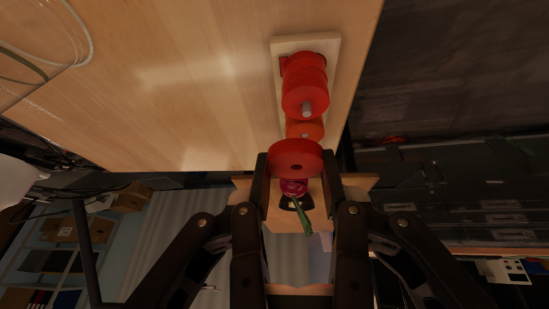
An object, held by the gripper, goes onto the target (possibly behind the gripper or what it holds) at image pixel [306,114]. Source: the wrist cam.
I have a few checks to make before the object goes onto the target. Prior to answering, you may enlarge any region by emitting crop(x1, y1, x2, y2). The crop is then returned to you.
crop(240, 80, 340, 180)
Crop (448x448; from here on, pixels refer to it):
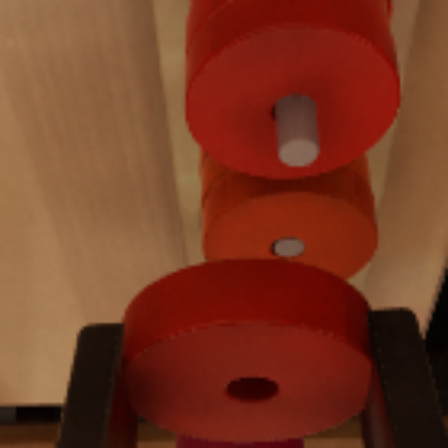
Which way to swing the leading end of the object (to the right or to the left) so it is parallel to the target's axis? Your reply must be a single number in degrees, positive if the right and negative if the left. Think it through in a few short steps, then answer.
Leading end at (245, 329)
10 mm back along its center line: (247, 389)
If it were straight, that would be at (247, 389)
The difference has a component of 0.3 px to the right
At about 7.05 px/mm, that's 0.3 / 7.05 = 0.0 mm
Its rear end leans asin(0.0 / 10) = 0° that way
Answer: 0
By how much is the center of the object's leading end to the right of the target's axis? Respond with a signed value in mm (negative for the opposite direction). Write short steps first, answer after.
Leading end at (245, 329), target at (298, 154)
Gap along the axis ≈ 33.8 mm
Pushed straight on, it lands at (242, 155)
Its miss has a component of 56.4 px to the left
Scale that way ≈ 6.04 px/mm
Offset = 56.4 / 6.04 = 9.3 mm
Answer: -9.3
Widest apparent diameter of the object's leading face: 253 px
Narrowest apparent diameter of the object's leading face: 130 px
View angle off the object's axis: 59 degrees
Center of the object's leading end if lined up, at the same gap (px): (309, 329)
